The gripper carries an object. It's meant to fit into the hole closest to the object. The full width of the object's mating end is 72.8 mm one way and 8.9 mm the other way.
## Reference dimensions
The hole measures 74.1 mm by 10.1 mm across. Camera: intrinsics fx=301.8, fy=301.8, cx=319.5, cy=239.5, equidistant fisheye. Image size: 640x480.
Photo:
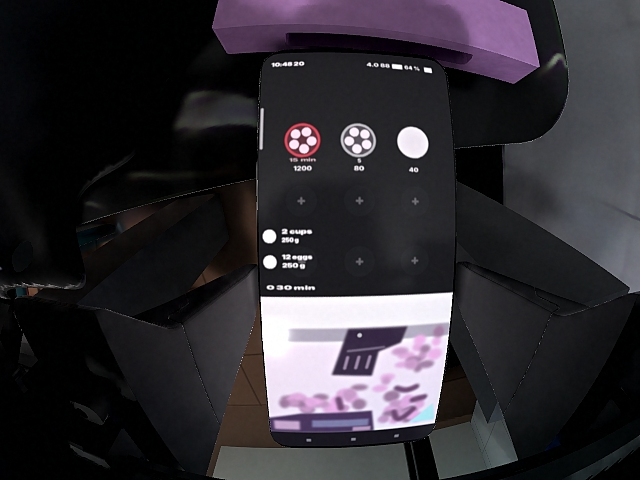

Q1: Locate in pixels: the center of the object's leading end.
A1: (355, 52)

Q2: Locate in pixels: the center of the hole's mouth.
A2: (381, 44)

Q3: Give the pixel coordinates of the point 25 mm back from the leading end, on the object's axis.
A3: (357, 108)

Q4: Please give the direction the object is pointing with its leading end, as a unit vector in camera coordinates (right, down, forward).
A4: [-0.01, -1.00, -0.07]

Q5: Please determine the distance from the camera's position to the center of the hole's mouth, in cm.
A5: 12.5 cm

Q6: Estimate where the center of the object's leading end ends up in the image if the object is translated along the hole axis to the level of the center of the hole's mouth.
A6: (355, 47)

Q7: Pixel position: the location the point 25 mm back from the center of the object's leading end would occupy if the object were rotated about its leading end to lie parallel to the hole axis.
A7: (354, 108)

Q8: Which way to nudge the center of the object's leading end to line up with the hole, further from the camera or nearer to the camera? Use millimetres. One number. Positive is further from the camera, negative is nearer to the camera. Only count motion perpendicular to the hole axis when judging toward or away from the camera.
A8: -3

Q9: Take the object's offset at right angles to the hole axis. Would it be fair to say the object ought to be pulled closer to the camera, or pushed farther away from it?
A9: pulled

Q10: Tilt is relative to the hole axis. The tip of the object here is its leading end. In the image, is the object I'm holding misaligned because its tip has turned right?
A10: No

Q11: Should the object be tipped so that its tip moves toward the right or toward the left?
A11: Its tip should move toward the right.

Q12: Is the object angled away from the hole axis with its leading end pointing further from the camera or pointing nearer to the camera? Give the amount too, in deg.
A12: 0.0 degrees
